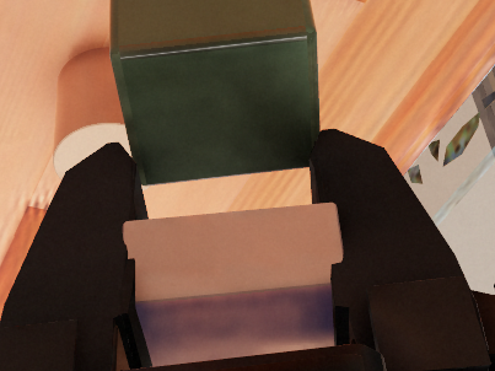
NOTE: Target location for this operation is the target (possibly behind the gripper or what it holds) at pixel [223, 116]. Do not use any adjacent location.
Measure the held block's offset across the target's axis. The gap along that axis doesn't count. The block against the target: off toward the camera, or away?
away

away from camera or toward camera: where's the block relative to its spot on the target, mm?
away from camera, 14 mm

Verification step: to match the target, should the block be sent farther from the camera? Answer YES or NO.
NO
